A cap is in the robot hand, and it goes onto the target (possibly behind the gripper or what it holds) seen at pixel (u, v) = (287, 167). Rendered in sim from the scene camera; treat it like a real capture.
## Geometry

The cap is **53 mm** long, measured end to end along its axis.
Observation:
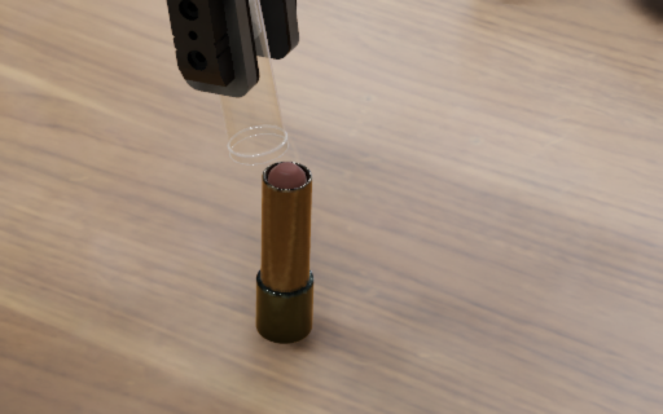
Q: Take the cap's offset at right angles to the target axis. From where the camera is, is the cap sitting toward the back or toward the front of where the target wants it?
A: back

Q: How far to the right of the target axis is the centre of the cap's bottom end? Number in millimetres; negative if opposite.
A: -8

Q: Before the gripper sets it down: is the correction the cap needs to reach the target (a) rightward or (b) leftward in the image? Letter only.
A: a

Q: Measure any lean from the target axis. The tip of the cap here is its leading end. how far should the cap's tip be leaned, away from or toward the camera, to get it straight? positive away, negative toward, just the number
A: +6°

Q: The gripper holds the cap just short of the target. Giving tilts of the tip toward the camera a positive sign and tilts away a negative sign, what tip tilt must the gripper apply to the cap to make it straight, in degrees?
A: -6°

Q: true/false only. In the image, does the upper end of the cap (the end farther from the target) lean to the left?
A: true
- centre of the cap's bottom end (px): x=259, y=149
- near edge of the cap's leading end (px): x=258, y=164
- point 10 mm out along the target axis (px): x=288, y=139
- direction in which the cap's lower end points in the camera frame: [0.16, 0.84, 0.51]
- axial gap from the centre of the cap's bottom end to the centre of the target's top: 3 mm
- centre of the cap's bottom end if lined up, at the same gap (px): x=287, y=158
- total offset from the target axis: 10 mm
